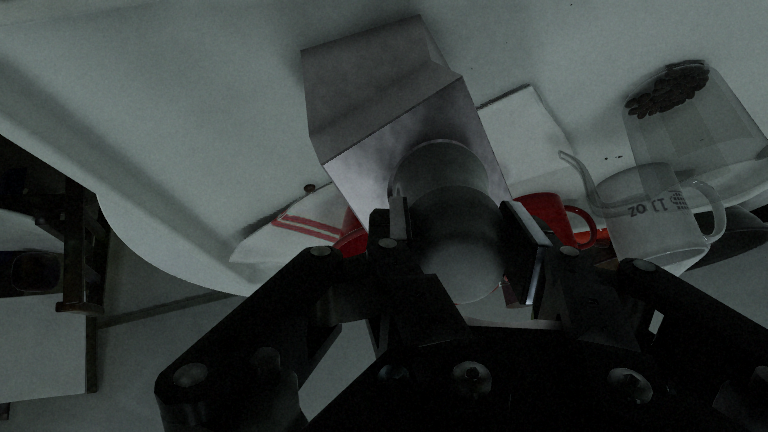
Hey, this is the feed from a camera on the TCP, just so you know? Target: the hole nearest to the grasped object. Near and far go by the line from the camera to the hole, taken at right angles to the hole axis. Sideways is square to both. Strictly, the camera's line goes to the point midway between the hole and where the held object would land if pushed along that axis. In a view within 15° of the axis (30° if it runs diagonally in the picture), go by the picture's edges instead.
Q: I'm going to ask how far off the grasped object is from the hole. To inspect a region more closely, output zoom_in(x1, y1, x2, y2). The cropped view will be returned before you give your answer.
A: zoom_in(330, 30, 650, 350)
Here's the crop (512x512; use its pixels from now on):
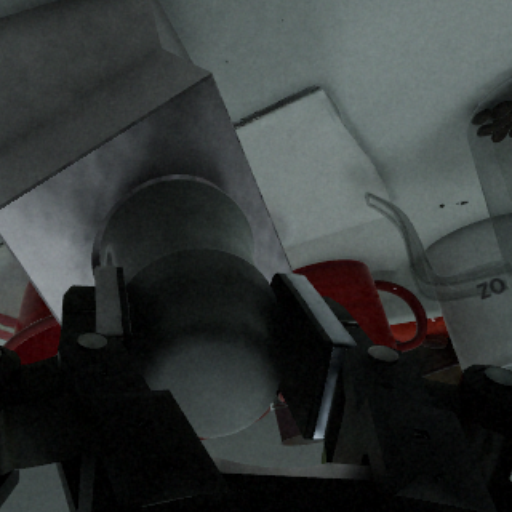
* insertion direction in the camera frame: [-0.27, -0.47, 0.84]

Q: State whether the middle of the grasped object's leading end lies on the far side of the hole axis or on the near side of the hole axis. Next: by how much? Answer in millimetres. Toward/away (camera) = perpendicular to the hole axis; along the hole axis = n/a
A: 3.9 mm to the near side
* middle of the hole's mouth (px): [167, 250]
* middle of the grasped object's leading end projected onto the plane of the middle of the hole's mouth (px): [164, 239]
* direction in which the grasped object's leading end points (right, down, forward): [0.01, -0.45, 0.89]
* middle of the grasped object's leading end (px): [175, 251]

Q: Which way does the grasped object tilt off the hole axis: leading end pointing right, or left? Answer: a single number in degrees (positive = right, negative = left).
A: 10.6

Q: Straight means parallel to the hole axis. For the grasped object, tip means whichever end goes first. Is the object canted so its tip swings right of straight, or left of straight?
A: Right
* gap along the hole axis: 9.1 mm
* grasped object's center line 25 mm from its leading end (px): [186, 289]
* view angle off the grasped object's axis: 24.0°
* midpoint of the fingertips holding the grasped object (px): [192, 308]

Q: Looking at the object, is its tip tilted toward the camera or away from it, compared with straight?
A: away

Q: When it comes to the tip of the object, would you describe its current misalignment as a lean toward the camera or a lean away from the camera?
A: Away
